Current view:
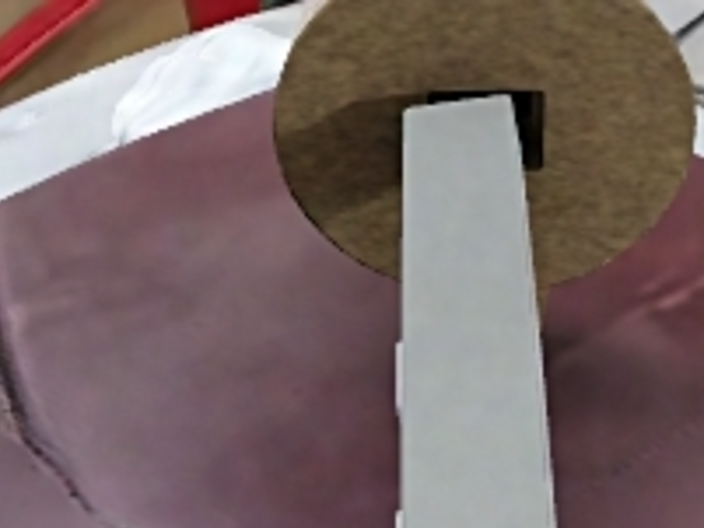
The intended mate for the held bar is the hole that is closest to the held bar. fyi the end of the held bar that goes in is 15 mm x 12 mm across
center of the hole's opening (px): (485, 131)
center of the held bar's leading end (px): (463, 130)
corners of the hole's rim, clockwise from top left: (425, 92), (544, 90), (543, 170), (429, 172)
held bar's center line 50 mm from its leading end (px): (474, 363)
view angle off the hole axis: 22°
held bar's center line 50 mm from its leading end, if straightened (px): (475, 290)
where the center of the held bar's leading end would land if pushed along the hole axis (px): (461, 112)

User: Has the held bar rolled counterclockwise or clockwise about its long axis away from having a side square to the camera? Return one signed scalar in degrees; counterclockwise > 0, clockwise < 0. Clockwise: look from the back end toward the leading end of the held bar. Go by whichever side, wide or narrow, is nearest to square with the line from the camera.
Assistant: 7

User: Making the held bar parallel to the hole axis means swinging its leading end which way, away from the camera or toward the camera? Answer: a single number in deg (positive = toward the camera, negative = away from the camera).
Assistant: -13

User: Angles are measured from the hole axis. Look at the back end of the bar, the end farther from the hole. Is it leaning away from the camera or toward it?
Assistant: Away

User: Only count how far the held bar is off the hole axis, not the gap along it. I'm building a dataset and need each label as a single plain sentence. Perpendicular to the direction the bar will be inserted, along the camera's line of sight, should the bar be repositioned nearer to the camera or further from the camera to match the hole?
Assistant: It should be repositioned further from the camera.

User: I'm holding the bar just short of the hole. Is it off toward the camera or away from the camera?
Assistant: It's off toward the camera.

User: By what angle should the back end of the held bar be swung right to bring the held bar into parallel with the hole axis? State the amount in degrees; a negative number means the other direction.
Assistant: 1

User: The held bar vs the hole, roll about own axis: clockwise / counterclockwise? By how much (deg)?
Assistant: counterclockwise, 8°
